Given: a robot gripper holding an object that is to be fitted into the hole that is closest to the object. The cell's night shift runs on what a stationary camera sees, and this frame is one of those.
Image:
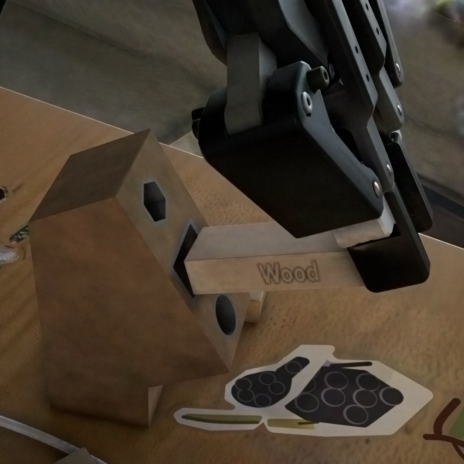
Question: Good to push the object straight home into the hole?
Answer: No. Tilt the object's tail end 10° toward the top of the picture and 6° toward the viewer, pivoting on its leading end. Turn it 8° anticlockwise, as seen from its tail end. Then slide it straight in.
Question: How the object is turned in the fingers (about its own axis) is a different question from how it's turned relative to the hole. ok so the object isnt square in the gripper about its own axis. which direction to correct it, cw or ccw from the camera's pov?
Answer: ccw
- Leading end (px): (197, 260)
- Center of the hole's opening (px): (191, 260)
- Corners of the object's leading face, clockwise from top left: (202, 226), (211, 259), (193, 295), (183, 261)
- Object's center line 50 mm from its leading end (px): (329, 252)
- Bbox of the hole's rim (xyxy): [172, 223, 209, 299]
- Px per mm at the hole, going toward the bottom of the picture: 2.7
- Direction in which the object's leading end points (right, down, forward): [-0.94, 0.07, 0.33]
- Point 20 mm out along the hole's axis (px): (239, 248)
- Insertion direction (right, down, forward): [-0.88, 0.23, 0.42]
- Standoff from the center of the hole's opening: 2.7 mm
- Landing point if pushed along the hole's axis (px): (191, 261)
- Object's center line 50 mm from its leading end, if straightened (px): (321, 229)
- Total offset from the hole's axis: 0.6 mm
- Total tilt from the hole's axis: 11°
